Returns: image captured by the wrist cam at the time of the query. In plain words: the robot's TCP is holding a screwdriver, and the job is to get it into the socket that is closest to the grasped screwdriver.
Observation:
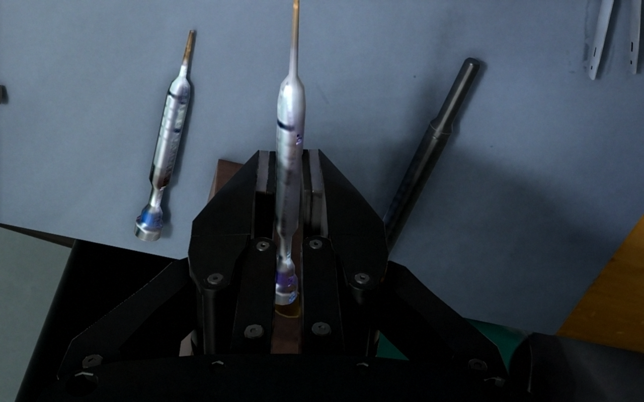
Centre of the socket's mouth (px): (287,302)
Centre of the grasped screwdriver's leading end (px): (282,293)
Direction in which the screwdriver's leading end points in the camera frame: [-0.07, 0.72, 0.69]
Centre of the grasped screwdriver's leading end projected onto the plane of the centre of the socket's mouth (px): (279,300)
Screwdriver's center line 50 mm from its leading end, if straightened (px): (324,182)

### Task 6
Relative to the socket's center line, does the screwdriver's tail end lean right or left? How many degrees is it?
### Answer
Left, 12 deg

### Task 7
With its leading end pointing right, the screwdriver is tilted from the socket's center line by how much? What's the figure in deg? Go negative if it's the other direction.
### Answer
12

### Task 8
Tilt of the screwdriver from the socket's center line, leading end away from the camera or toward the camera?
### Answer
Away

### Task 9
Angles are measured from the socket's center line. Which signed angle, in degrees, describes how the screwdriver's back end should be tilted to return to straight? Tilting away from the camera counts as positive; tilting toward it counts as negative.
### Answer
+9°
